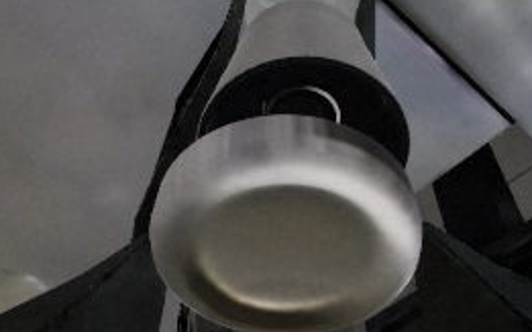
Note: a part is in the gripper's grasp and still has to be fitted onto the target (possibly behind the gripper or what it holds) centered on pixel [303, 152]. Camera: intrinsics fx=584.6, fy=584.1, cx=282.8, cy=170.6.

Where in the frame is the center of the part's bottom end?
(285, 222)
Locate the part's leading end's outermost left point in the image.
(157, 223)
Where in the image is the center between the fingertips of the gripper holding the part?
(286, 220)
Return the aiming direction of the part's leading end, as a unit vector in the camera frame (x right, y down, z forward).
[0.00, -0.63, 0.78]
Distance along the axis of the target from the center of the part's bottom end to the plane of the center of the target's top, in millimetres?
29.3 mm
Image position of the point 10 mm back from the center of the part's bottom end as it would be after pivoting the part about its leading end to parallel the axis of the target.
(285, 251)
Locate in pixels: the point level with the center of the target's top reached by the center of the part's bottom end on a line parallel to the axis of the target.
(287, 153)
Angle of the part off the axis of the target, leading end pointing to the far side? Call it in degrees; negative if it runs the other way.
-1
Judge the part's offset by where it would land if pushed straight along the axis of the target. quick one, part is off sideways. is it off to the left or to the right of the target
to the left
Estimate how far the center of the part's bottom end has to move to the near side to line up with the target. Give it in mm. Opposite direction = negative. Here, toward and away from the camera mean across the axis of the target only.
0.6
